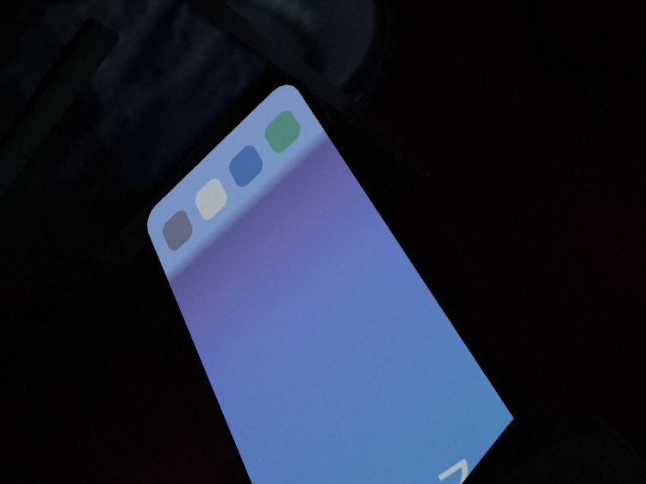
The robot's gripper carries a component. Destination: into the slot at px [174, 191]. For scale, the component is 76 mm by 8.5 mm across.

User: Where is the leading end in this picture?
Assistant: (217, 150)
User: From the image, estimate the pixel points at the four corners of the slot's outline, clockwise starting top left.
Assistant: (233, 105), (256, 119), (124, 266), (99, 257)
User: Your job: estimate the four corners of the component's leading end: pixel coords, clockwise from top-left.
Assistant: (143, 209), (281, 75), (296, 86), (161, 216)
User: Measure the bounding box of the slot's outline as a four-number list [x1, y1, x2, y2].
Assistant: [99, 105, 256, 266]
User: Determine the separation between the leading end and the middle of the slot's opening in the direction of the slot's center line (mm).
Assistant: 3.2 mm
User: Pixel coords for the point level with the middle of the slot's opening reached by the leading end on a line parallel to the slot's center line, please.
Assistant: (215, 144)
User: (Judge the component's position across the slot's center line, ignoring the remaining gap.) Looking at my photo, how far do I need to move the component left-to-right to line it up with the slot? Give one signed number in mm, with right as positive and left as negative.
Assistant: -18.4 mm
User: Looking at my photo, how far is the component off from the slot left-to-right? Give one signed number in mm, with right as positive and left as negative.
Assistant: +18.4 mm
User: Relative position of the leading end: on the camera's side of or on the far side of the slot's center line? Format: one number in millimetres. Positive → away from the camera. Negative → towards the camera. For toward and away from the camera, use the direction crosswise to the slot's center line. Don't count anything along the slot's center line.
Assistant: -15.0
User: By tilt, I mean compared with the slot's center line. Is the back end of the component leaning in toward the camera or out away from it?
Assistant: away
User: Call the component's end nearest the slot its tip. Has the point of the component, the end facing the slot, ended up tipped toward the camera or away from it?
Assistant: Toward the camera
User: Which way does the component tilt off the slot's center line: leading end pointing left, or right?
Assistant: left
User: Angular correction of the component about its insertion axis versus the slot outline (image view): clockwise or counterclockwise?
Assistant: counterclockwise
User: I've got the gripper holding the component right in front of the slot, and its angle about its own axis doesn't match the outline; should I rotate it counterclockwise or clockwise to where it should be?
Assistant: Rotate it 4.7° counterclockwise.
